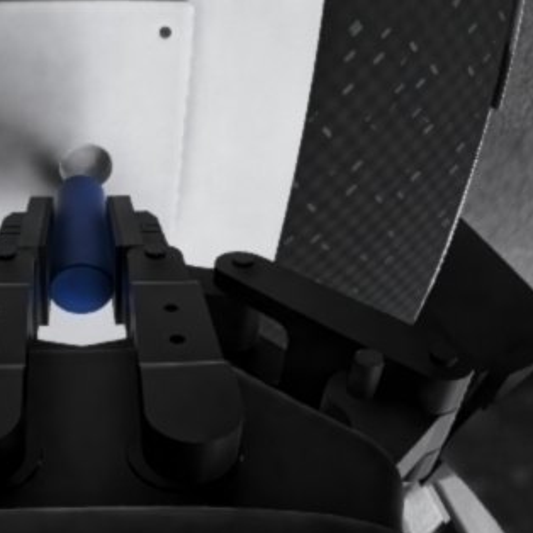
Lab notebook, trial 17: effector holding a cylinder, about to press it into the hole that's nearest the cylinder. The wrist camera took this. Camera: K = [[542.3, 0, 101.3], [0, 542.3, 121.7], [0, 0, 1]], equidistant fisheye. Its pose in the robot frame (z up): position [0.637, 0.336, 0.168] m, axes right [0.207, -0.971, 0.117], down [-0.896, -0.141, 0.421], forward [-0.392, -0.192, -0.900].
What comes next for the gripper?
Swing the cylinder's tail end 4° to the right and 5° further from the camera, pivoting on its leading end. Move the cylinder 4 mm to the right and 7 mm nearer to the camera. Then push it straight in.

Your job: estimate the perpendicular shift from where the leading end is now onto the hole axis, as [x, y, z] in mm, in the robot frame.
[7.5, -1.1, 0.0]

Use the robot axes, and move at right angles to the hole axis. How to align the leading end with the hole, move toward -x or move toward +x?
+x

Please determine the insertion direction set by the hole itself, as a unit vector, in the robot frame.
[0.00, 0.00, -1.00]

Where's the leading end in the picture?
[80, 196]

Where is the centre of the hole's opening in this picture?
[86, 167]

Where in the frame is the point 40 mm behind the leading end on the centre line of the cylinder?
[81, 269]

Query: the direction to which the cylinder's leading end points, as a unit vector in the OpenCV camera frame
[-0.04, -0.35, 0.93]

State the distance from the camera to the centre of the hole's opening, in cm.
17.9 cm

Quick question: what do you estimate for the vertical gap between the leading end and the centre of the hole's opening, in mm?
6 mm

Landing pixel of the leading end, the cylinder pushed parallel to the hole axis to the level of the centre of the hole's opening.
[78, 186]

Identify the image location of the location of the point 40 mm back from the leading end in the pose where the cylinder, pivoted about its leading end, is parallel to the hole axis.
[92, 277]
